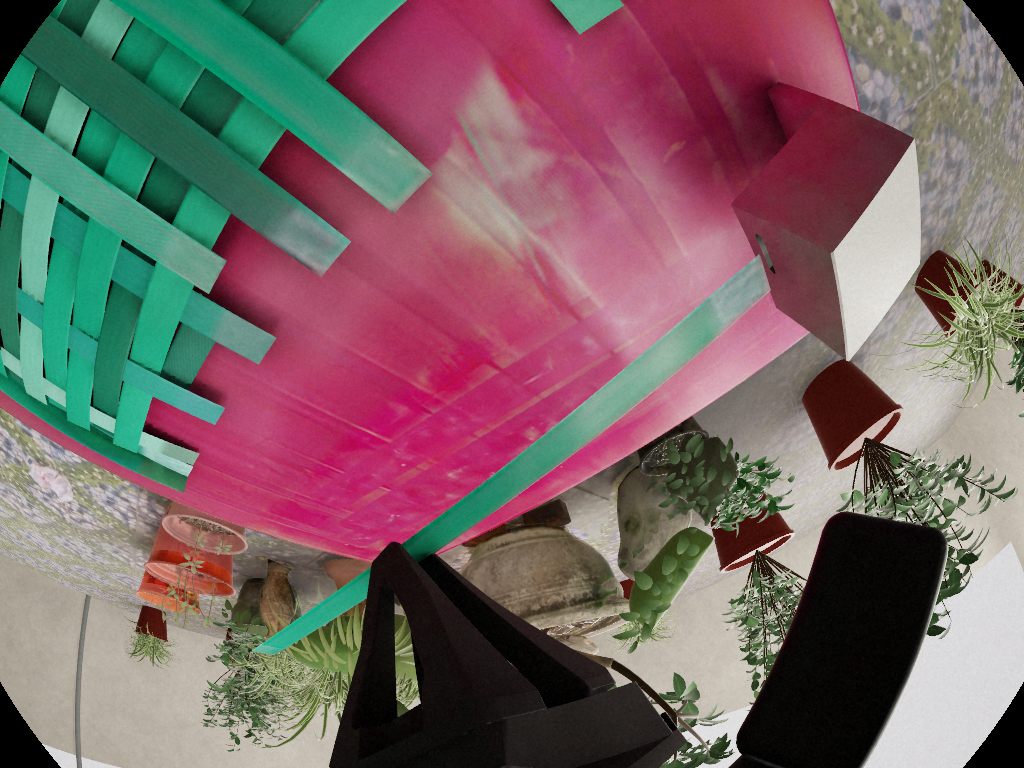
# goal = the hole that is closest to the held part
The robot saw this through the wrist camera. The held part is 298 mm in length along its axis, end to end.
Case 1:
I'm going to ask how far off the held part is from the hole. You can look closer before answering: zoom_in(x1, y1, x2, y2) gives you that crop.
zoom_in(610, 200, 840, 430)
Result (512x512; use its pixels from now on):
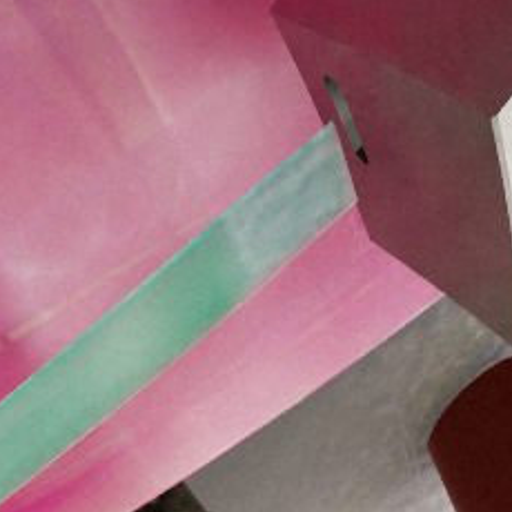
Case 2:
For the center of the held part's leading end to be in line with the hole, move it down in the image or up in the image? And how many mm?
Up, 3.1 mm
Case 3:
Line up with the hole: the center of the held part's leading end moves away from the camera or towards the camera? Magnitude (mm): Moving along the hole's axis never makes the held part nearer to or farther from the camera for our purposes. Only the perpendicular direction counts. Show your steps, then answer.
Leading end at (346, 163), hole at (349, 122)
Gap along the axis ≈ 6.2 mm
Pushed straight in, it lands at (375, 130)
Its miss has a component of 12.9 px towards the camera
Scale that way ≈ 2.8 px/mm
Offset = 12.9 / 2.8 = 4.6 mm
Answer: Away, 4.6 mm
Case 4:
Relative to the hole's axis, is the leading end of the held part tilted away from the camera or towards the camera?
Away
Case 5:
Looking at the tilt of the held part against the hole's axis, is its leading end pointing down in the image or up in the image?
Down
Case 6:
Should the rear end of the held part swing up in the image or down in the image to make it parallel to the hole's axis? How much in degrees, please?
Down, 4°
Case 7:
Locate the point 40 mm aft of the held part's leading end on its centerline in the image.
(114, 370)
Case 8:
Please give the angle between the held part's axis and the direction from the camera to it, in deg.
68°
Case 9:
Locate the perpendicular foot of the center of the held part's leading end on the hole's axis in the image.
(320, 154)
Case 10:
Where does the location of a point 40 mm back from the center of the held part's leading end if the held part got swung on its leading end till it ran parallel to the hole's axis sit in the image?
(131, 389)
